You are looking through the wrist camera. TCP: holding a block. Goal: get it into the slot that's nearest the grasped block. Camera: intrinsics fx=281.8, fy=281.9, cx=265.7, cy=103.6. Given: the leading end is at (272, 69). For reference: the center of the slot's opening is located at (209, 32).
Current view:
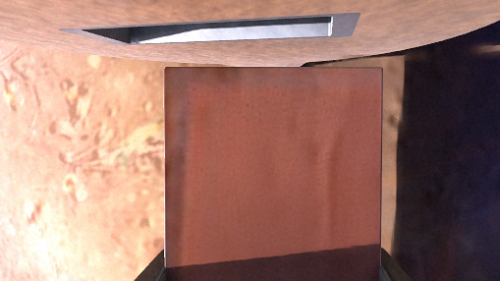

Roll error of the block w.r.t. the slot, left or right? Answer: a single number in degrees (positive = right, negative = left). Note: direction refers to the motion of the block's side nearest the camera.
11

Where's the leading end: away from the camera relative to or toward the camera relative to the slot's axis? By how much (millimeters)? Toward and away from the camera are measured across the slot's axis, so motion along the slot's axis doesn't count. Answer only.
Away, 12.1 mm

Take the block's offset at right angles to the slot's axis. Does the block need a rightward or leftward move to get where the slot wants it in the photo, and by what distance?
Leftward, 17.9 mm

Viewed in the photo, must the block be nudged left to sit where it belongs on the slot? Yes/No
Yes
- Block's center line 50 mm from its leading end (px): (272, 228)
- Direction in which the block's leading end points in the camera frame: [0.00, -1.00, -0.02]
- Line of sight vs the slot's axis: 77°
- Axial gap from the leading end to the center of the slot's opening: 8.2 mm
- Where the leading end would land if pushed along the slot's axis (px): (272, 43)
